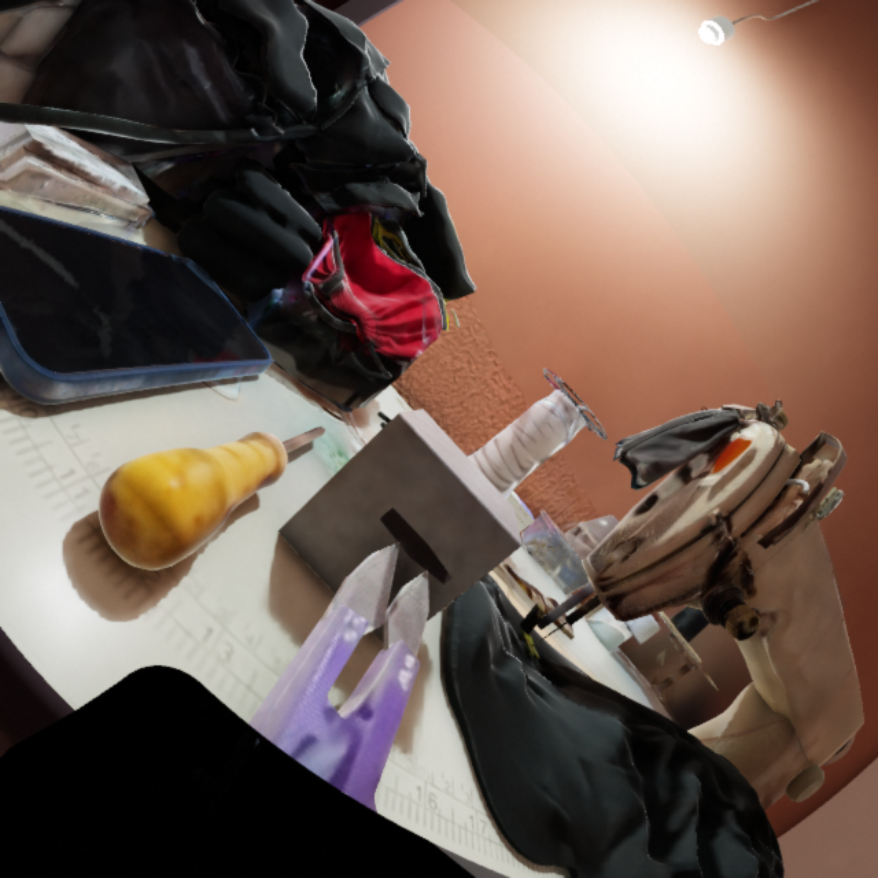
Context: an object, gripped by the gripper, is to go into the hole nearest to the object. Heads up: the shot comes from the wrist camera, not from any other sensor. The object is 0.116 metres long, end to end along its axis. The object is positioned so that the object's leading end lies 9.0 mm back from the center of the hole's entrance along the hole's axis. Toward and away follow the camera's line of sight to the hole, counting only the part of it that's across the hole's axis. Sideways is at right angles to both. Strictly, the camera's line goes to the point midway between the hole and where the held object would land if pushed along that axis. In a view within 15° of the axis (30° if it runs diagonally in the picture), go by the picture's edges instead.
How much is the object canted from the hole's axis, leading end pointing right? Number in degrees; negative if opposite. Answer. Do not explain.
0
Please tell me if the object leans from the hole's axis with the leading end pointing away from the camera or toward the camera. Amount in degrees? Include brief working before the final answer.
Leading end at [412, 556]
50 mm back along its center line: [352, 673]
If it were straight, that would be at [371, 637]
The difference has a component of 45.3 px away from the camera
At about 3.72 px/mm, that's 45.3 / 3.72 = 12.2 mm
Its rear end leans asin(12.2 / 50) = 14° that way, so its leading end points toward the camera
Answer: Toward, 14°
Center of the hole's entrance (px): [416, 548]
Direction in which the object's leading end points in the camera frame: [0.21, -0.30, 0.93]
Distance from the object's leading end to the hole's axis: 0.3 mm
